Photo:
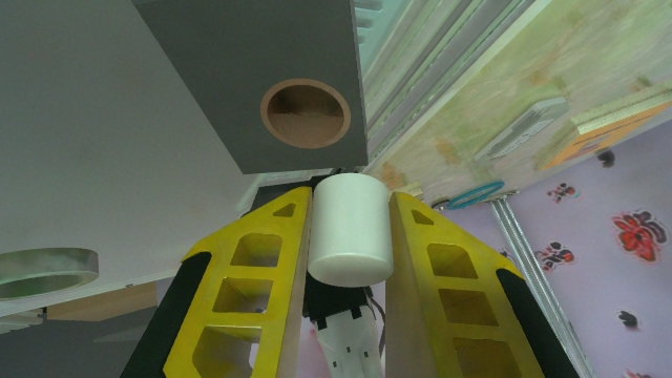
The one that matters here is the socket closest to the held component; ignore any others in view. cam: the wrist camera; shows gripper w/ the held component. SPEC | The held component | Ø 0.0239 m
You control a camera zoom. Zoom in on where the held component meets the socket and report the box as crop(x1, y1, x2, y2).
crop(170, 50, 480, 360)
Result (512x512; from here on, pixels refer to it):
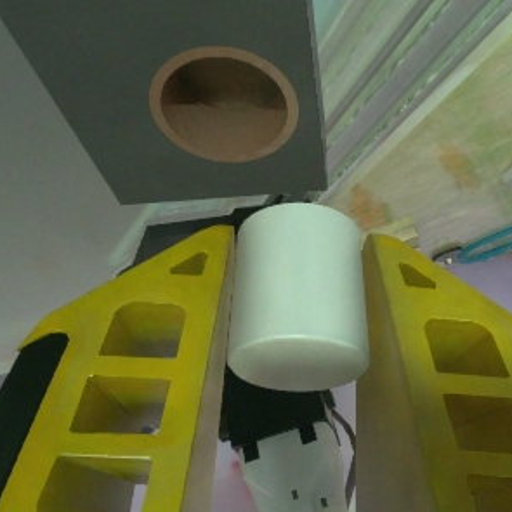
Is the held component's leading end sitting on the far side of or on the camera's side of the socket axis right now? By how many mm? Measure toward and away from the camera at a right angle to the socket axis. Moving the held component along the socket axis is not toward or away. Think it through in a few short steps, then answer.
Leading end at [298, 241], socket at [224, 111]
Gap along the axis ≈ 29.2 mm
Pushed straight in, it lands at [299, 136]
Its miss has a component of 19.3 px away from the camera
Scale that way ≈ 3.33 px/mm
Offset = 19.3 / 3.33 = 5.8 mm
Final answer: 5.8 mm to the far side
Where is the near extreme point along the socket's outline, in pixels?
[223, 56]
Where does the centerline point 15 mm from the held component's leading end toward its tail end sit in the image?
[298, 309]
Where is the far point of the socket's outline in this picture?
[224, 155]
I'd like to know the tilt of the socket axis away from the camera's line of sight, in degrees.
42
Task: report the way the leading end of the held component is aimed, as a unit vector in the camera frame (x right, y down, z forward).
[0.03, -0.81, 0.59]
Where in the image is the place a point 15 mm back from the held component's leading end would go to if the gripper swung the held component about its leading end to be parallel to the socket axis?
[297, 310]
